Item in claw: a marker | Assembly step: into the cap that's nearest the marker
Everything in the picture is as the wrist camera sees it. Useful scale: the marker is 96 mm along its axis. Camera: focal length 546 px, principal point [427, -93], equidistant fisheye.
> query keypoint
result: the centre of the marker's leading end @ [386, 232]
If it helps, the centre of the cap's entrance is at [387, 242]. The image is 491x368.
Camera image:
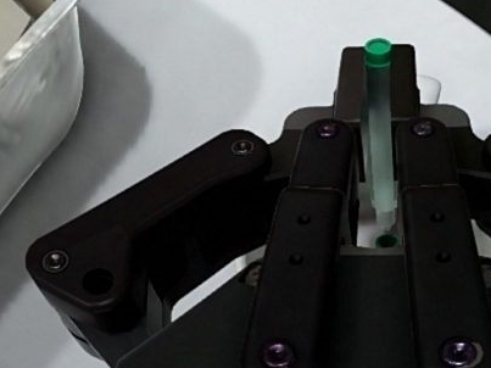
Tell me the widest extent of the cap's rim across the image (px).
17

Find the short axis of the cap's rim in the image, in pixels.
12

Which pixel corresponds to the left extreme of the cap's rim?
[378, 242]

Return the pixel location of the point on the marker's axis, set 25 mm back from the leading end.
[384, 196]

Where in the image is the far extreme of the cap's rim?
[387, 235]

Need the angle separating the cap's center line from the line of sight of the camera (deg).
40.4

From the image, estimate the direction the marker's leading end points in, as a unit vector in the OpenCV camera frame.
[-0.02, 0.92, 0.39]

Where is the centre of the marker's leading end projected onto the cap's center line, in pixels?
[386, 228]

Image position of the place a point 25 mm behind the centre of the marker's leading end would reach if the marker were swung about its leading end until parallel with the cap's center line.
[384, 189]

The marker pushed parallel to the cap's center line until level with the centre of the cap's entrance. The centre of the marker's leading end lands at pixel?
[387, 245]

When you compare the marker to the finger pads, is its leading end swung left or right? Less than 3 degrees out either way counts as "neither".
neither

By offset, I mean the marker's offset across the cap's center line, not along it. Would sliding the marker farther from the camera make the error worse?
No

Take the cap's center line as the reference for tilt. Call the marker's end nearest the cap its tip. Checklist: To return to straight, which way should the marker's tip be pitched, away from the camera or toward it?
The tip should be pitched 8.2° toward the camera.

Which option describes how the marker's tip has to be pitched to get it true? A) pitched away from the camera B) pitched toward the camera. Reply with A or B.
B
